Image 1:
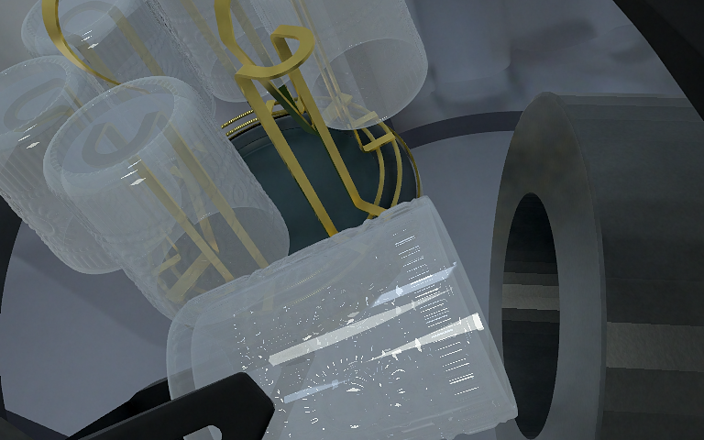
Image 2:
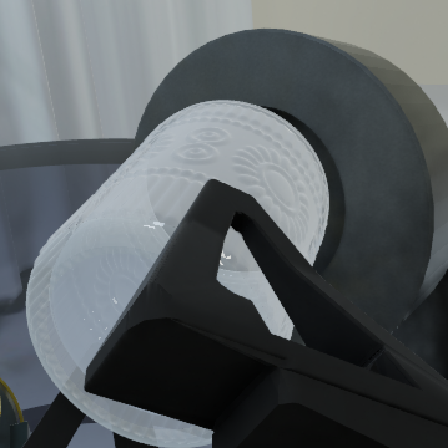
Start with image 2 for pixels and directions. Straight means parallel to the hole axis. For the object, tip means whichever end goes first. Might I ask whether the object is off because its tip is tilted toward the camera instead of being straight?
No
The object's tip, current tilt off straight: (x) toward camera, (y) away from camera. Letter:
y
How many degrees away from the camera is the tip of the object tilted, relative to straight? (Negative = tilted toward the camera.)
12°
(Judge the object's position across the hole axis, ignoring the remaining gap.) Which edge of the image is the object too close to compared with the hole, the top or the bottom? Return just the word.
top
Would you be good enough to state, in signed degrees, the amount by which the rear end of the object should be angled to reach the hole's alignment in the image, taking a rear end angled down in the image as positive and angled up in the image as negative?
-21°
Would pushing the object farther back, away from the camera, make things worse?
No
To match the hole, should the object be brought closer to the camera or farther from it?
Farther
